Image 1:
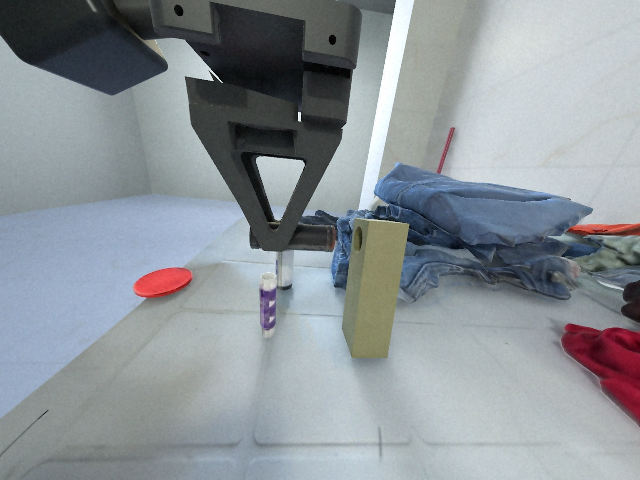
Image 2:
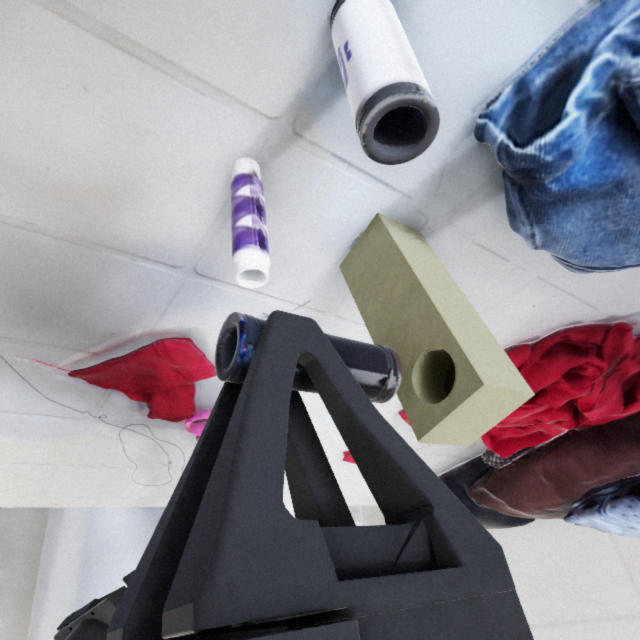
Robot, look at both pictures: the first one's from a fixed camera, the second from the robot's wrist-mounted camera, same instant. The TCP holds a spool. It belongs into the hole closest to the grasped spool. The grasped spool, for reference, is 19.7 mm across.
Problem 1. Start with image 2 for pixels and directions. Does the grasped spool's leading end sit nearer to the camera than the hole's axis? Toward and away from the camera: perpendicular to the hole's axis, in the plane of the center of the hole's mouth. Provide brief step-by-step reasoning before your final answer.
Image 2: leading end at (382, 374), hole at (432, 375)
Image 1: leading end at (332, 239), hole at (357, 239)
Let g be the gap along the axis, d the offset away from image 2's camera, and s the offset downward in image 2
s ≈ 3.0 mm
In image 2 it looks 16.4 mm out along the axis: 0.68 g + 0.74 d - 0.01 s = 16.4
In image 1 it looks 18.2 mm out along the axis: 0.95 g - 0.18 d - 0.25 s = 18.2
Solving: g = 20.6 mm, d = 3.3 mm
=> No
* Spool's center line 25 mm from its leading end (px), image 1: (298, 237)
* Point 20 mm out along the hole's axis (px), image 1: (332, 237)
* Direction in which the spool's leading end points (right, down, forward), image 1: [0.99, 0.05, 0.13]
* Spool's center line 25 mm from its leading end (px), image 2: (322, 363)
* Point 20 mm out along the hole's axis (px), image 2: (392, 367)
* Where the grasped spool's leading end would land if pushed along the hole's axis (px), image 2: (424, 382)
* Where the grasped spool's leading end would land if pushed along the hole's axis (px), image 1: (359, 241)

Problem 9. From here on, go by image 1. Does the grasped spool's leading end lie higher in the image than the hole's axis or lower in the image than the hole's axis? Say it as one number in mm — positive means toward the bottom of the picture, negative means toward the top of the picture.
+1.0
